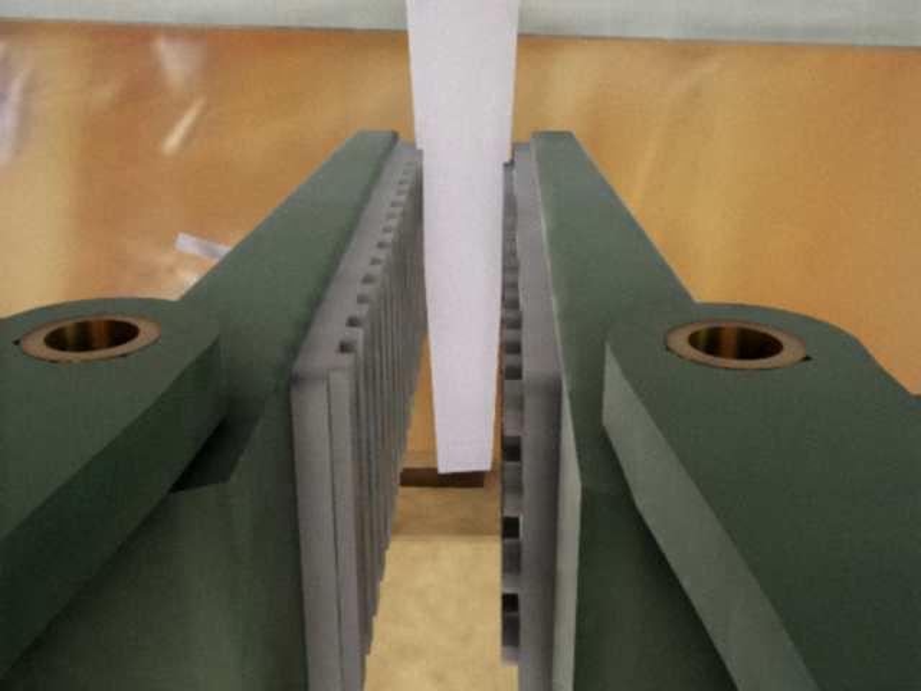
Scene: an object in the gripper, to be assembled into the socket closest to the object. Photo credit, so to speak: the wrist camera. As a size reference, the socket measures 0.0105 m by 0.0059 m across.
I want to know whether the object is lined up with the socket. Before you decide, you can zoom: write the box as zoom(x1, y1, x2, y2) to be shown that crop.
zoom(290, 190, 660, 560)
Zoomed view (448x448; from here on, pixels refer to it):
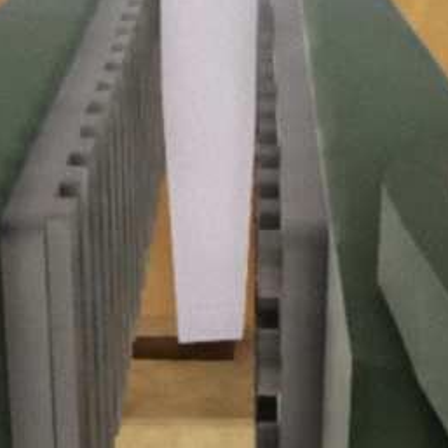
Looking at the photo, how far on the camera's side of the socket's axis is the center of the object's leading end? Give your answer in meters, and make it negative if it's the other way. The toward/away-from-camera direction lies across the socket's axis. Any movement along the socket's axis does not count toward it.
-0.0021
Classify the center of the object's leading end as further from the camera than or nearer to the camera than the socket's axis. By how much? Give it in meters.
0.0021 m further
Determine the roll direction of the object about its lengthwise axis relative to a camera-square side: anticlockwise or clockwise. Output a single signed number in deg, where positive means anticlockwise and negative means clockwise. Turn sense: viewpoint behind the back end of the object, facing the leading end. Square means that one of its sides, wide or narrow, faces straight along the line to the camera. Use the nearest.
-3
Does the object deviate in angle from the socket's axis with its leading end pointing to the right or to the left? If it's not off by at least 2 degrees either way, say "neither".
neither
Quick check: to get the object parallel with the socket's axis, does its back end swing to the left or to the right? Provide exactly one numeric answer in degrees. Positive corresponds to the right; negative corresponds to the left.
0
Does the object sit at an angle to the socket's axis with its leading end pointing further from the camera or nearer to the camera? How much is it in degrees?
4 degrees further
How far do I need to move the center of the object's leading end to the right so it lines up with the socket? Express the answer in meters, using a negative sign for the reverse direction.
-0.0030
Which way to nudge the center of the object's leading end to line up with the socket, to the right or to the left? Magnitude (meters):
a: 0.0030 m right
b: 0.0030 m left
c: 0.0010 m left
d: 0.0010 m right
b
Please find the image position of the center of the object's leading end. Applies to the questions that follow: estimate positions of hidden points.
(211, 334)
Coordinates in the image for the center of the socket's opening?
(181, 348)
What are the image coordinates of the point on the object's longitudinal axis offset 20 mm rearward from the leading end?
(209, 144)
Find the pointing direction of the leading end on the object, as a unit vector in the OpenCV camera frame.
[0.01, 0.94, 0.35]
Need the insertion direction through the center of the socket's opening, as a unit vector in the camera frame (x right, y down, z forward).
[0.01, 0.96, 0.29]
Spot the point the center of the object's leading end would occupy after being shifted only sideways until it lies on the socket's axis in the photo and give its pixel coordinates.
(181, 343)
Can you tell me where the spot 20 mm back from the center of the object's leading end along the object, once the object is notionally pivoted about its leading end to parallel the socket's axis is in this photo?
(208, 140)
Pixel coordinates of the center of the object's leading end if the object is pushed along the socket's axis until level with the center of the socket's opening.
(211, 339)
